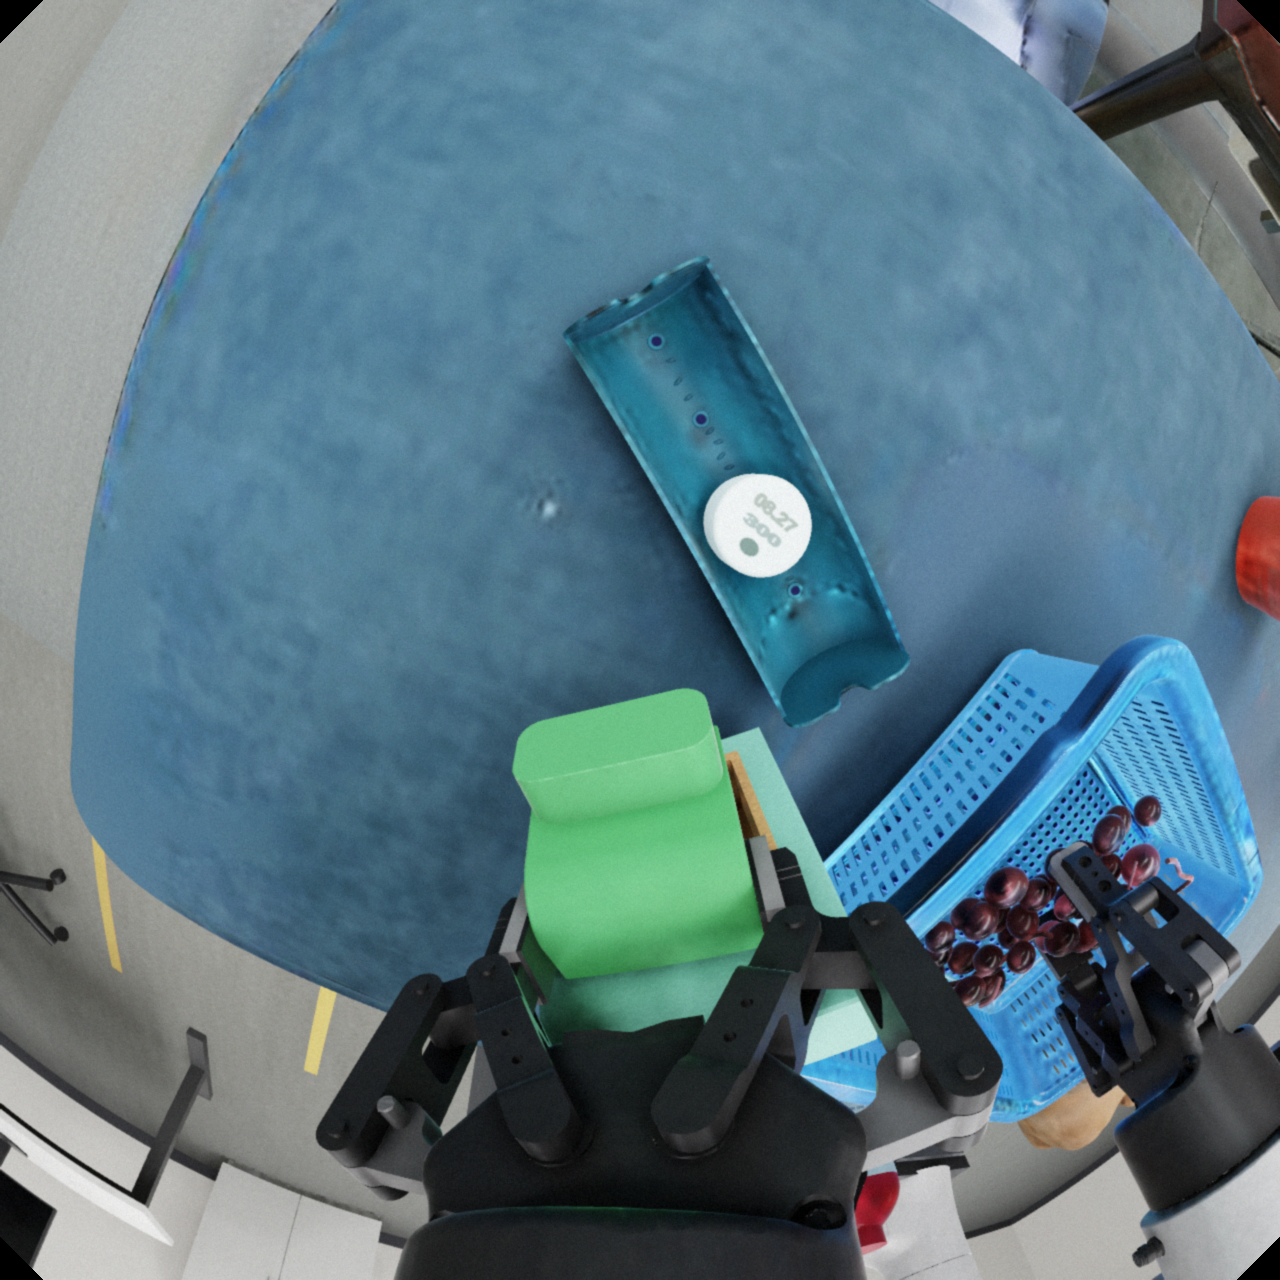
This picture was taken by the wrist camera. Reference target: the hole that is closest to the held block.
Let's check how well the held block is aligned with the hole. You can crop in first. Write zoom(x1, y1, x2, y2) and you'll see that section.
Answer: zoom(530, 690, 1000, 1160)
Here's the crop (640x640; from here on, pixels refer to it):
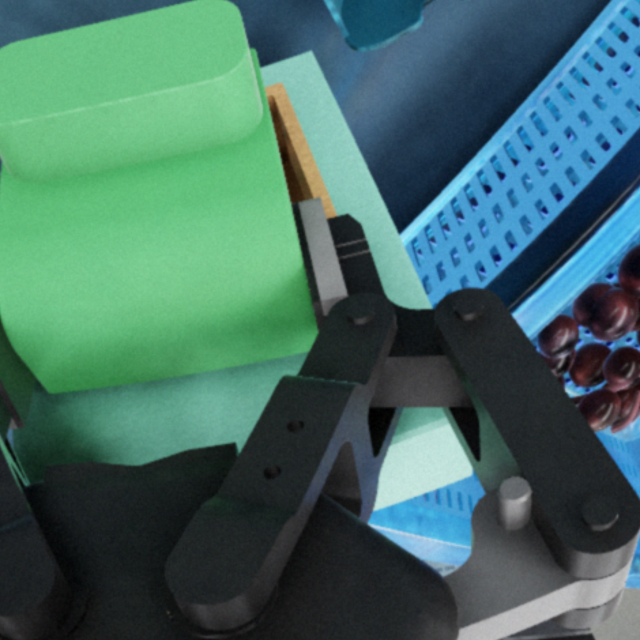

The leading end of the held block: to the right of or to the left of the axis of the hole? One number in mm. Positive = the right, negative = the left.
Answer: -7

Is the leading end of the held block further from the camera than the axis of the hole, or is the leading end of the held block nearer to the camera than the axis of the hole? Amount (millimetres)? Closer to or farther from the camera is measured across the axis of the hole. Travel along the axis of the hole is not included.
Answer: Nearer, 14 mm

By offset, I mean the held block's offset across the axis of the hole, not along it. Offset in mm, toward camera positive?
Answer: 14 mm

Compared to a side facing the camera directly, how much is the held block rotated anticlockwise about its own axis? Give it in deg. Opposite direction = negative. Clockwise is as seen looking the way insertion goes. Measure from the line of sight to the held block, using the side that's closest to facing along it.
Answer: -14.7

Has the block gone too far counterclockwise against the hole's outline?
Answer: No

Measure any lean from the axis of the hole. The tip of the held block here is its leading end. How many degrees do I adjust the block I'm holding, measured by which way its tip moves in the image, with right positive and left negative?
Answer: 1.8°

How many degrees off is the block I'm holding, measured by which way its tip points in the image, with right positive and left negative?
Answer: -1.8°

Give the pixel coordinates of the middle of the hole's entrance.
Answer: (180, 219)

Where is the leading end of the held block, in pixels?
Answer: (172, 265)

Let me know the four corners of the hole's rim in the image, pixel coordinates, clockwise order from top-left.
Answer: (50, 163), (272, 94), (346, 281), (67, 362)

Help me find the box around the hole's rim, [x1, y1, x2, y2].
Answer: [50, 94, 346, 362]

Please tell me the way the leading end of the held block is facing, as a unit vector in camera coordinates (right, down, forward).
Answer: [0.25, 0.82, 0.51]

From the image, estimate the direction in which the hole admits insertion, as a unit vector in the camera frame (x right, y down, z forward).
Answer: [0.28, 0.81, 0.51]

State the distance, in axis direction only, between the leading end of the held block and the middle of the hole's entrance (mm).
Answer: 1 mm

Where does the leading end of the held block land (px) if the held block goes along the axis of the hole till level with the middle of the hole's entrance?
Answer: (174, 268)

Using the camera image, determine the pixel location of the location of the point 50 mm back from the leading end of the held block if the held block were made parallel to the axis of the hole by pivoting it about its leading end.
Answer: (109, 133)
